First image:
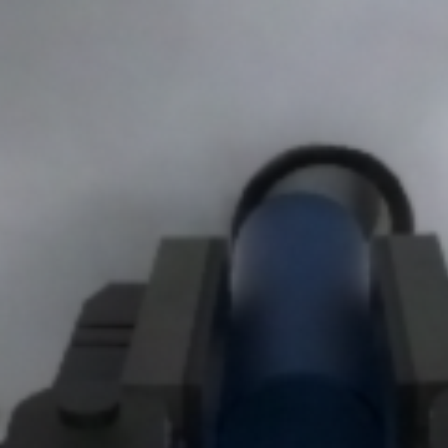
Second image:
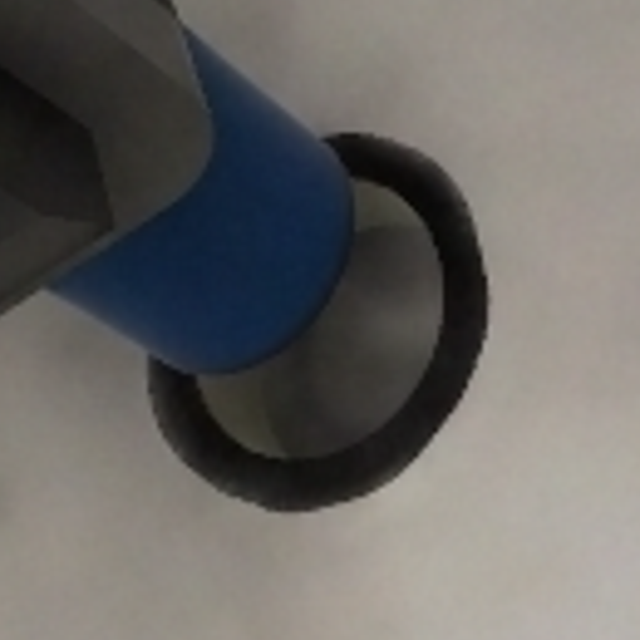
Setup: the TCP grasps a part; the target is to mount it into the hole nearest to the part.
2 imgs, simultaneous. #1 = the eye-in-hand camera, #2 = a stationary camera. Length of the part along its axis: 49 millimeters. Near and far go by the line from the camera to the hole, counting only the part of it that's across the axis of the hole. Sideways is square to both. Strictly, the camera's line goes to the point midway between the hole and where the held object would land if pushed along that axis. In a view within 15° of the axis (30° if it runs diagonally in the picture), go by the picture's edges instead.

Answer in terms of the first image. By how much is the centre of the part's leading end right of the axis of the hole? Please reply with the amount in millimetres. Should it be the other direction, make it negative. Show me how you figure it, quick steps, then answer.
Leading end at [300, 251], hole at [322, 231]
Gap along the axis ≈ 4.4 mm
Pushed straight in, it lands at [296, 239]
Its miss has a component of 26.9 px left
Scale that way ≈ 8.16 px/mm
Offset = 26.9 / 8.16 = 3.3 mm
=> -3.3

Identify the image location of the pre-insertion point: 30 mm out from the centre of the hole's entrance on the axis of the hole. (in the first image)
[356, 327]

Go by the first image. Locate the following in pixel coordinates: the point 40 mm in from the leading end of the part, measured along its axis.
[300, 405]

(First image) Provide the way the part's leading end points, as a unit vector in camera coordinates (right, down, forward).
[0.02, -0.19, 0.98]

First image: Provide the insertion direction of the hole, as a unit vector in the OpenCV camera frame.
[-0.09, -0.17, 0.98]

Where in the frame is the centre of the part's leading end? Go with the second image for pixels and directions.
[243, 249]

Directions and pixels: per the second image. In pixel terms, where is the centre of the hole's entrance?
[309, 311]

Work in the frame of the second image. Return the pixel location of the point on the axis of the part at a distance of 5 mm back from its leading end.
[194, 214]

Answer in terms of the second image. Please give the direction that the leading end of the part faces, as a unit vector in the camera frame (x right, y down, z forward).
[0.57, 0.49, 0.66]

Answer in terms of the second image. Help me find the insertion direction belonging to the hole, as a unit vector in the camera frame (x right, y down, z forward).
[0.53, 0.43, 0.73]

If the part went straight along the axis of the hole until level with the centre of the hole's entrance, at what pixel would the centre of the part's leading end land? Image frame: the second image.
[281, 273]
